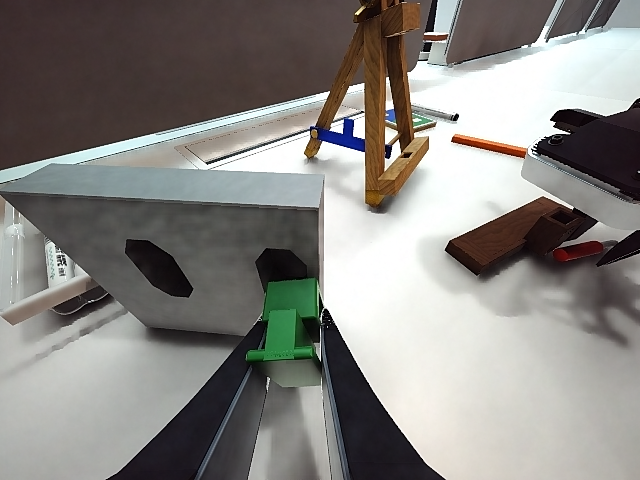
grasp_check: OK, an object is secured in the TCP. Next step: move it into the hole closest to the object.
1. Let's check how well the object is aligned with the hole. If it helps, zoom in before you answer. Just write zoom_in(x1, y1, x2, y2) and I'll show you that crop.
zoom_in(210, 210, 400, 400)
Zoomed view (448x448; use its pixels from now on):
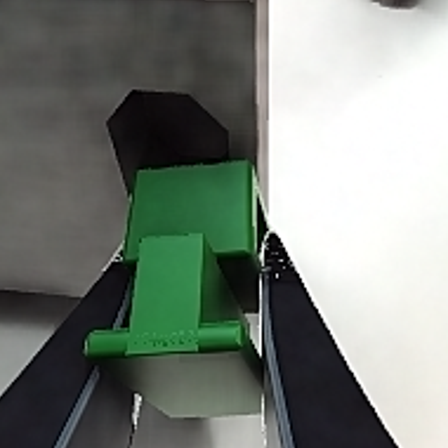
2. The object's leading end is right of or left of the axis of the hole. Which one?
Right
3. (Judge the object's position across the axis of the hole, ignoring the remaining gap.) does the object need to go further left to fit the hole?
yes
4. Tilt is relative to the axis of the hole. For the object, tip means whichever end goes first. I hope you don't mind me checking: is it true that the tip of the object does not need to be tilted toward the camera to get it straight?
Yes
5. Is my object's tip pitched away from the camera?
No.
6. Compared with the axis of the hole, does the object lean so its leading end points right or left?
Left
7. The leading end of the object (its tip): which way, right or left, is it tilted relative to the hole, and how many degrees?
Left, 7°
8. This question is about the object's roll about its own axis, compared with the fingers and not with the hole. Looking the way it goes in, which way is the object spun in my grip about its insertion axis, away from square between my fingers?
Counterclockwise
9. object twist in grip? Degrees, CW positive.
-8°
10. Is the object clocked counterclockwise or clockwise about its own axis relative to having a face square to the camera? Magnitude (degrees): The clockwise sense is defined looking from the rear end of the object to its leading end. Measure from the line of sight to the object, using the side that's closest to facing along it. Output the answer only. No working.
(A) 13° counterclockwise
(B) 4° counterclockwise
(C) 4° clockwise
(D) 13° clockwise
A
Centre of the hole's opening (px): (174, 168)
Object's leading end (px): (207, 198)
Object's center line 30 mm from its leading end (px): (199, 363)
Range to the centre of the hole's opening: 11.9 cm
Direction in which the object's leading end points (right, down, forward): [-0.02, -0.75, 0.66]
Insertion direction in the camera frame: [0.10, -0.69, 0.72]
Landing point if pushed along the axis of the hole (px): (212, 172)
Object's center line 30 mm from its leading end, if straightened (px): (177, 357)
